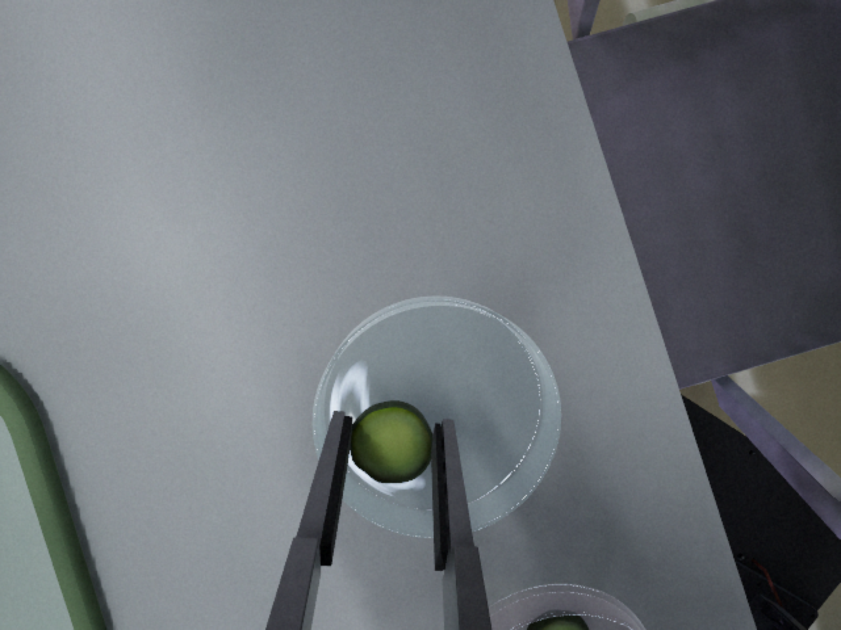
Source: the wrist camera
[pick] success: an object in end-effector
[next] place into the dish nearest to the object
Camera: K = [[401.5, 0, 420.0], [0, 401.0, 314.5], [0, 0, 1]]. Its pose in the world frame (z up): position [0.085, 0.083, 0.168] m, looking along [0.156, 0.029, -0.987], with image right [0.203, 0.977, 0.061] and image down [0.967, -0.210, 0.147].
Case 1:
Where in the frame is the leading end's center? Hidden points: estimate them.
[391, 440]
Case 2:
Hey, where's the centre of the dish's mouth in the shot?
[439, 425]
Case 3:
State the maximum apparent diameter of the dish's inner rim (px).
241 px
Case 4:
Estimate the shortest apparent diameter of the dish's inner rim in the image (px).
226 px
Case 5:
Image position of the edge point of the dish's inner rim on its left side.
[317, 440]
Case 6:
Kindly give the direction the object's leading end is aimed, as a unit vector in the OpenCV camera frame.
[-0.06, -0.16, 0.99]
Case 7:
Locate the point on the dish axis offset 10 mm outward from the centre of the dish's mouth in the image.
[442, 436]
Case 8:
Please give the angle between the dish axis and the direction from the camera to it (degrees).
24.6°
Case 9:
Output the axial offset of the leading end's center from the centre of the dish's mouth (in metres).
0.0038 m
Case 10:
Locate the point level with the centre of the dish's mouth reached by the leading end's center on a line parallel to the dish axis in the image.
[391, 436]
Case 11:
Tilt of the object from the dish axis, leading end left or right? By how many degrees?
Right, 0.2°
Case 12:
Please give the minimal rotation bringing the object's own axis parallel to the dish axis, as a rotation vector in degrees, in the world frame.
[0, 0, 0]
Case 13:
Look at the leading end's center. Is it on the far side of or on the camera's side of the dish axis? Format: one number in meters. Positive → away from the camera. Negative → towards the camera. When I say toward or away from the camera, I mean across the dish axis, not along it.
0.0021
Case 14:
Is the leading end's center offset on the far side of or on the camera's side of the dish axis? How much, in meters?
Far side, 0.0021 m
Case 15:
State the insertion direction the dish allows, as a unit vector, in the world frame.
[0.00, 0.00, -1.00]
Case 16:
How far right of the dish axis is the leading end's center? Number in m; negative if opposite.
-0.0189
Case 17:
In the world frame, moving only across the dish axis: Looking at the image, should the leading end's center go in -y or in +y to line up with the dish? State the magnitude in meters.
+y, 0.0190 m
